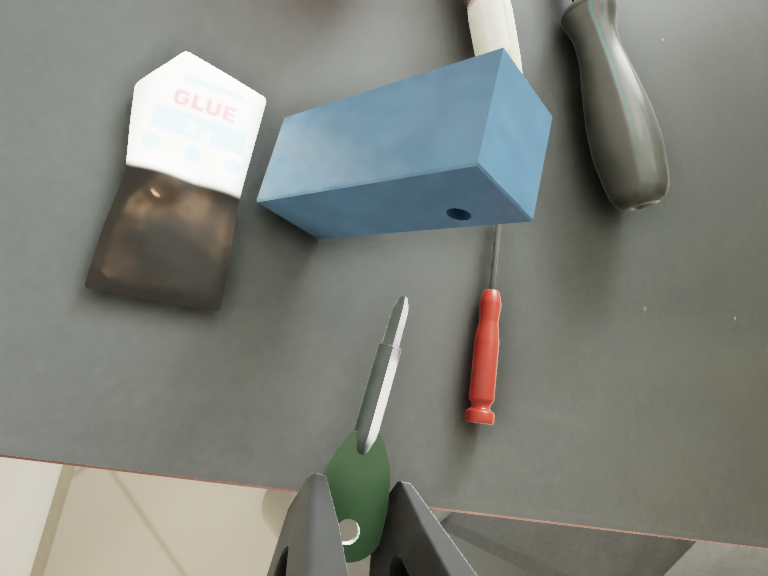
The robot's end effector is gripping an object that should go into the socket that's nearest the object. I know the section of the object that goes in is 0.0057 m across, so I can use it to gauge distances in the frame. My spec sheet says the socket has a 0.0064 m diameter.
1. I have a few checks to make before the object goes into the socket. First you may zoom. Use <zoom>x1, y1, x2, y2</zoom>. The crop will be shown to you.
<zoom>280, 130, 590, 440</zoom>
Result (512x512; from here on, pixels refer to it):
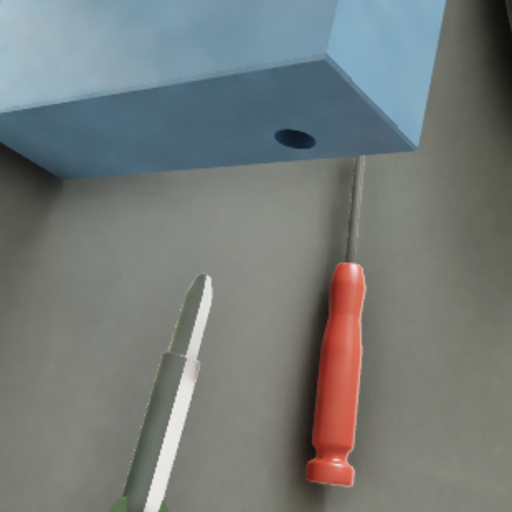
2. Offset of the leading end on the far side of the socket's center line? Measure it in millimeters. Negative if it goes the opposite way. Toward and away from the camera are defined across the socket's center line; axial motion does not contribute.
1.6
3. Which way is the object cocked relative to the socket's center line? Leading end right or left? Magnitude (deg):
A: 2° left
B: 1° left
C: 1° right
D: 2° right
D
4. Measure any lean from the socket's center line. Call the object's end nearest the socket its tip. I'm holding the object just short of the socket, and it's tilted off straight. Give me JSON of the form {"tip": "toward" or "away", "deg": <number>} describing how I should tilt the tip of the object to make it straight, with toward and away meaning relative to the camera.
{"tip": "away", "deg": 4}
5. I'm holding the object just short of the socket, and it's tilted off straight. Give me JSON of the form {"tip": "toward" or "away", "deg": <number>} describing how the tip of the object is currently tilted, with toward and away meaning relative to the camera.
{"tip": "toward", "deg": 4}
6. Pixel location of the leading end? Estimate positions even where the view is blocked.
[204, 274]
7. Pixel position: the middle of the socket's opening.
[295, 139]
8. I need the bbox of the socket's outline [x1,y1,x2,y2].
[274, 129, 316, 149]
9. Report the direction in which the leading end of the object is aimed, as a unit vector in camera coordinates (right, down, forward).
[0.28, -0.94, 0.20]
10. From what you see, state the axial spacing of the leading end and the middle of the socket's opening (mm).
23.6
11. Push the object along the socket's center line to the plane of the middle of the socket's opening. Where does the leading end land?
[240, 131]
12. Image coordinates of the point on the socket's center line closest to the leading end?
[261, 285]
